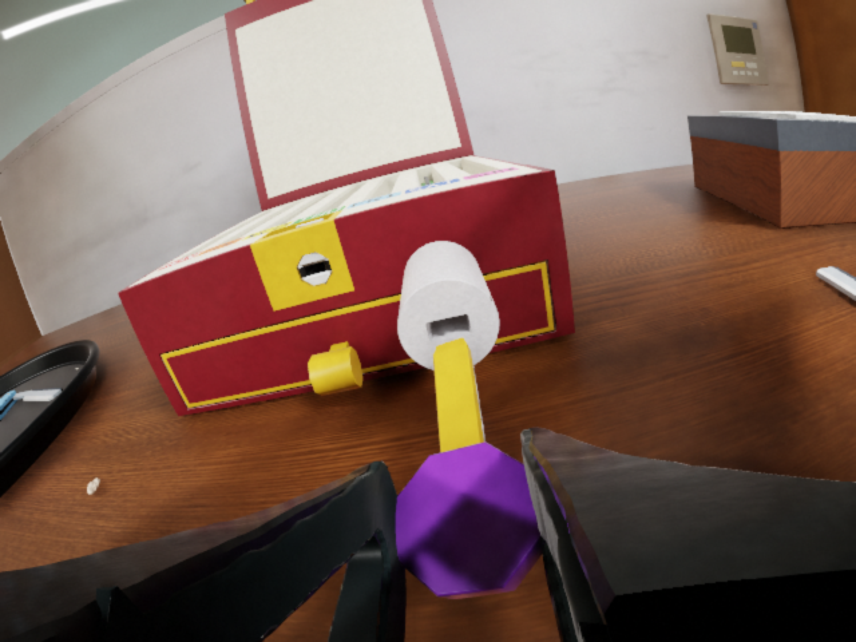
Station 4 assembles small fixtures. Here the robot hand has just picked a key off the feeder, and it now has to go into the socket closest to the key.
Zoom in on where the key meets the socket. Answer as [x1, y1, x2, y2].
[360, 280, 540, 460]
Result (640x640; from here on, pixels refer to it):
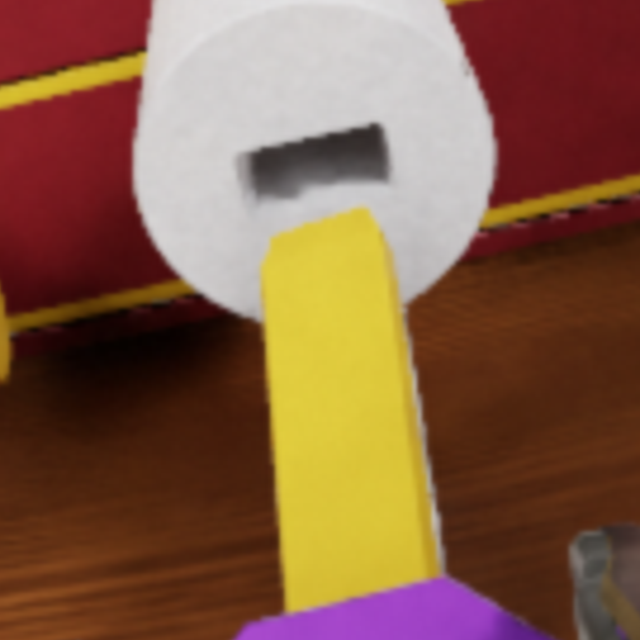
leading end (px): (322, 223)
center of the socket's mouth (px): (315, 173)
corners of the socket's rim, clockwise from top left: (231, 154), (383, 121), (398, 192), (249, 223)
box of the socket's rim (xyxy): [231, 121, 398, 223]
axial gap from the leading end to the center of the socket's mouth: 6.8 mm
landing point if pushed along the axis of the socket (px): (315, 178)

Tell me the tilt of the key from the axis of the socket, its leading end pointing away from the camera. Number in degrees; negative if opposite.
-23

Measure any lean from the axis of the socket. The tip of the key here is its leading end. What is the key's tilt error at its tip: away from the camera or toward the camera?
The tip is off by 23° toward the camera.

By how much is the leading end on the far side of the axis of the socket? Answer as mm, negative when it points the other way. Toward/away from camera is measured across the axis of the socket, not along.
0.4

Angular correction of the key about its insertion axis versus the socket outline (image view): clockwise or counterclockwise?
clockwise

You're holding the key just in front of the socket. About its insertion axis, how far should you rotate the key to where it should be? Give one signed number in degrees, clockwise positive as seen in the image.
+12°
